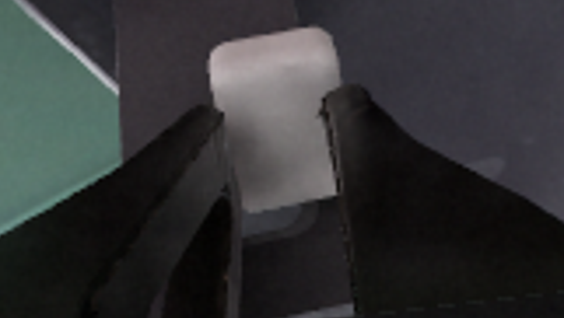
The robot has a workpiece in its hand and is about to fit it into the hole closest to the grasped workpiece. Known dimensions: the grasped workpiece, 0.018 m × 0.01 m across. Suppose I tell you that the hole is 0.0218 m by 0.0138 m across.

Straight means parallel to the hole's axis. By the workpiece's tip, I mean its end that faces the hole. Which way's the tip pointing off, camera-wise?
Toward the camera.
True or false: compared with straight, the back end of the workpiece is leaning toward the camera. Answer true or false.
false
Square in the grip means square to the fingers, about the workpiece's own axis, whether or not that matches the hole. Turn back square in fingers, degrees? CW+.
+7°
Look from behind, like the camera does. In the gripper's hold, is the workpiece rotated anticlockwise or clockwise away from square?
It's rotated anticlockwise by 7 degrees.
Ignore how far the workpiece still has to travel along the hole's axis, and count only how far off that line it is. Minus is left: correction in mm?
-10 mm
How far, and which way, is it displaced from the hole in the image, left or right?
10 mm right
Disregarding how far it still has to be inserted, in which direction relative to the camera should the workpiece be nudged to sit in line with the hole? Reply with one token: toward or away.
away
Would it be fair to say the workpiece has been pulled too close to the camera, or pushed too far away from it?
pulled
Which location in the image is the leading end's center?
(294, 190)
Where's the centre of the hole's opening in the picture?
(228, 199)
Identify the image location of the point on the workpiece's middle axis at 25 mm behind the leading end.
(271, 50)
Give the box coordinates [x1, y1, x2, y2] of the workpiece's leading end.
[237, 165, 351, 218]
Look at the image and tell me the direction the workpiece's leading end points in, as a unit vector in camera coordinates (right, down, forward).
[0.11, 0.90, 0.43]
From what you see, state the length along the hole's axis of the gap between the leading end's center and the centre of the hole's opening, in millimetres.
2 mm
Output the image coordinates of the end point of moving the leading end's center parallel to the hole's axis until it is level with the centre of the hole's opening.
(296, 198)
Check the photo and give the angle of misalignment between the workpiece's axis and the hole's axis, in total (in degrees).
18°
